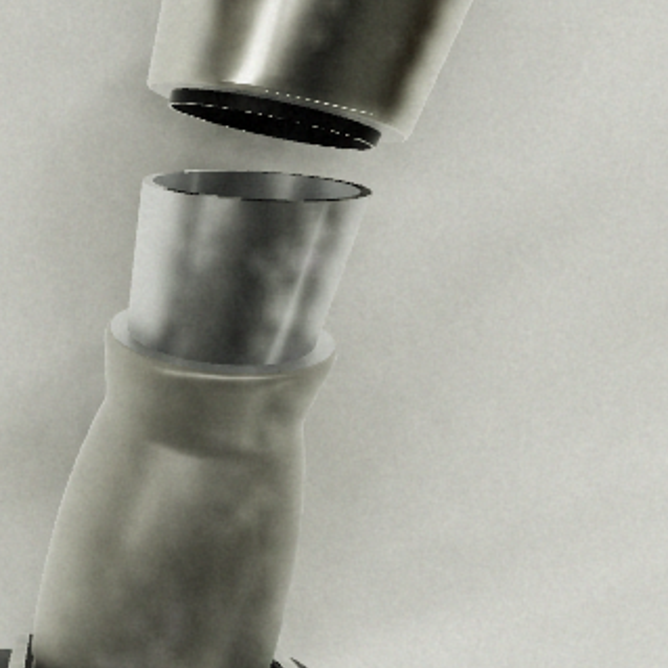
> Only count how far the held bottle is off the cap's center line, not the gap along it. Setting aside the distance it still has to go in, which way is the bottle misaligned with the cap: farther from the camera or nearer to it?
Nearer

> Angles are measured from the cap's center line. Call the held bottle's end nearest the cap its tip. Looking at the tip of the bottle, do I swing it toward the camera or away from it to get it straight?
Away

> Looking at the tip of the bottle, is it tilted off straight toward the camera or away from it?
Toward

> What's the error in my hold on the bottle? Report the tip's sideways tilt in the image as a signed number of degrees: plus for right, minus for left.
-7°
